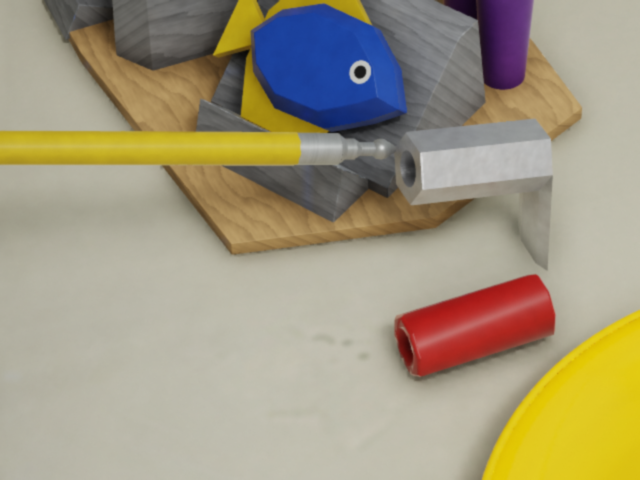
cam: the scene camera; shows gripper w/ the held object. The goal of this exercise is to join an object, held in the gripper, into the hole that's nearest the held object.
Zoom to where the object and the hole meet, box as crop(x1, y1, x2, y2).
crop(320, 80, 440, 200)
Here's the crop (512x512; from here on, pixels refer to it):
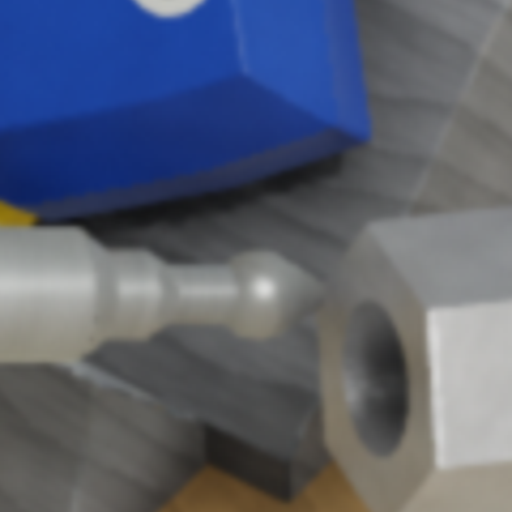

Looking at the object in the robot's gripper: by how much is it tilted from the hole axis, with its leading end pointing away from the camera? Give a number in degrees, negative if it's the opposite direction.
-1

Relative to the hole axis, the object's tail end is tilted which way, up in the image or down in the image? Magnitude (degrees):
6° up

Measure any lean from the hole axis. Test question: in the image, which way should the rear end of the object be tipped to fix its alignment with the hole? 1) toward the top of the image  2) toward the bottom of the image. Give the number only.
2

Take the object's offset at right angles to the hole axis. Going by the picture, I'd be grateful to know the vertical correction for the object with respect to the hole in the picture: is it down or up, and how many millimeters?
Down, 5.9 mm

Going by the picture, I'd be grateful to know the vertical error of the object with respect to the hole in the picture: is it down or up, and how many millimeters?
Up, 5.9 mm

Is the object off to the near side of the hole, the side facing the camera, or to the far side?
far

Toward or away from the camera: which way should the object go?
Toward the camera
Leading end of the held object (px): (321, 294)
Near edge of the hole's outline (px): (407, 375)
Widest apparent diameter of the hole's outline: 158 px
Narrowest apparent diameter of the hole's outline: 64 px
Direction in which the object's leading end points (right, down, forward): [0.94, -0.01, 0.35]
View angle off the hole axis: 66°
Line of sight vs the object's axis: 68°

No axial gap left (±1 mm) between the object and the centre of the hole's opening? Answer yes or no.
Yes
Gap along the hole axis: 0.3 mm
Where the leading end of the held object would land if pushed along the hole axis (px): (325, 294)
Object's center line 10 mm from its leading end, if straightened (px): (184, 309)
